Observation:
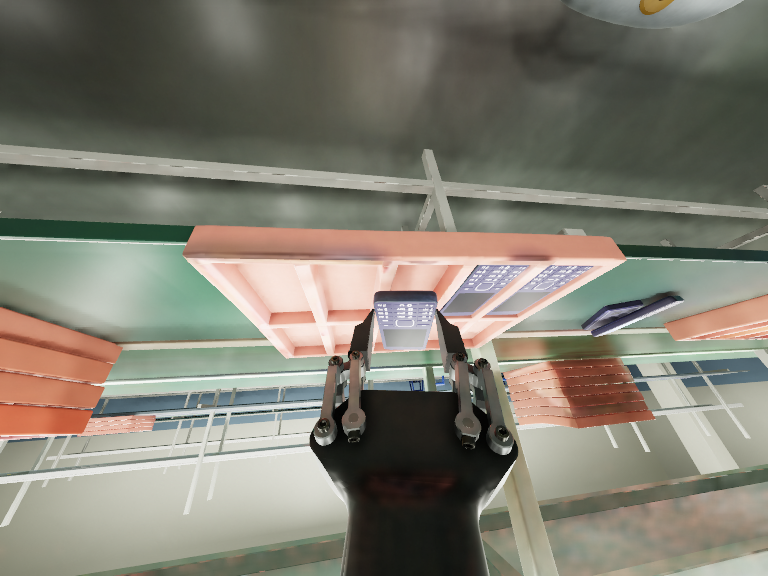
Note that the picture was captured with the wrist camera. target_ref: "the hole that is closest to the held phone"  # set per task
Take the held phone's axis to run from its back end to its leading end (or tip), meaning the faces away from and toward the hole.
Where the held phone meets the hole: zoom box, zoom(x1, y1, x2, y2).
zoom(330, 180, 530, 380)
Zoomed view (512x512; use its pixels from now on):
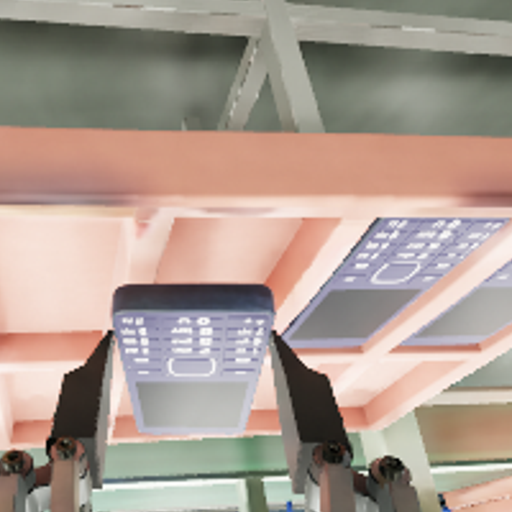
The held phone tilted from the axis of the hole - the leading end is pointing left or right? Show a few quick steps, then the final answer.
Leading end at (191, 358)
10 mm back along its center line: (191, 380)
If it were straight, that would be at (193, 380)
The difference has a component of 2.2 px left
At about 2.36 px/mm, that's 2.2 / 2.36 = 0.9 mm
Its back end leans asin(0.9 / 10) = 5° that way, so its leading end points right
=> right
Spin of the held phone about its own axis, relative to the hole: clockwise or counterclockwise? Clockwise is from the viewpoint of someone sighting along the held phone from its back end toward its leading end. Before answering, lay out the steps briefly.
Across its leading end, its midline runs from (132, 358) to (250, 358)
Matched to the hole, that would run from (132, 353) to (248, 363)
So it's rolled about 11° counterclockwise
=> counterclockwise
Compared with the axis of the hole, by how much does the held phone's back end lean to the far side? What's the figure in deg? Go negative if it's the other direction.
-4
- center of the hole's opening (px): (214, 304)
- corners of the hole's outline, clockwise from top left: (171, 215), (347, 217), (240, 358), (128, 361)
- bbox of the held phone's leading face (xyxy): [117, 278, 268, 409]
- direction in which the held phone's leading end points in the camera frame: [0.03, -0.85, 0.53]
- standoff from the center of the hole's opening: 25.0 mm
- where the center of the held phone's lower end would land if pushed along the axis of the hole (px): (184, 306)
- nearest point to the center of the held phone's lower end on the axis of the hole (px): (222, 356)
